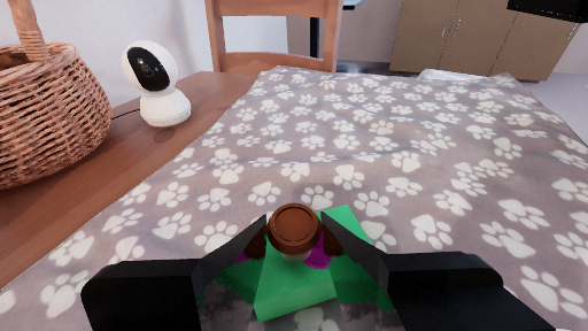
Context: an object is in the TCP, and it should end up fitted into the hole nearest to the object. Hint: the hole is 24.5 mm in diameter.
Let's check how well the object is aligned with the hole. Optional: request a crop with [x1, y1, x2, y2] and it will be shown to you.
[210, 140, 350, 280]
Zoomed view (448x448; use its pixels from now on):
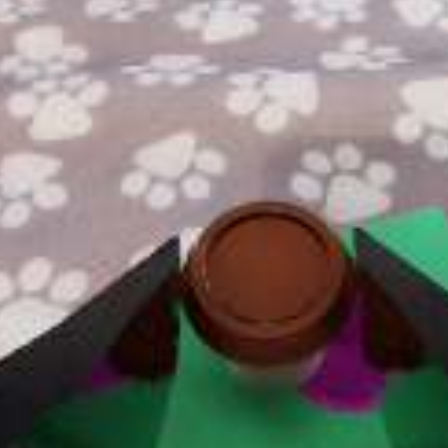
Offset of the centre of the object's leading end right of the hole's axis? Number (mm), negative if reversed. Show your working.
Leading end at (274, 344), hole at (348, 344)
Gap along the axis ≈ 2.5 mm
Pushed straight in, it lands at (274, 351)
Its miss has a component of 74.0 px left
Scale that way ≈ 4.93 px/mm
Offset = 74.0 / 4.93 = 15.0 mm
Answer: -15.0
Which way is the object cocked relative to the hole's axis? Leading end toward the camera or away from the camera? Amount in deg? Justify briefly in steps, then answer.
If it were straight, the object would be seen about 32° from end-on
It's seen about 24° from end-on
Its top leans 32 - 24 = 8° toward the camera, so its leading end points away from the camera
Answer: Away, 8°
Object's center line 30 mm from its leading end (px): (267, 270)
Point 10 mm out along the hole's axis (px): (349, 316)
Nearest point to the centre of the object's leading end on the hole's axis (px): (348, 337)
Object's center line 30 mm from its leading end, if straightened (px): (267, 249)
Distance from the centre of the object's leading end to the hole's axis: 15.1 mm
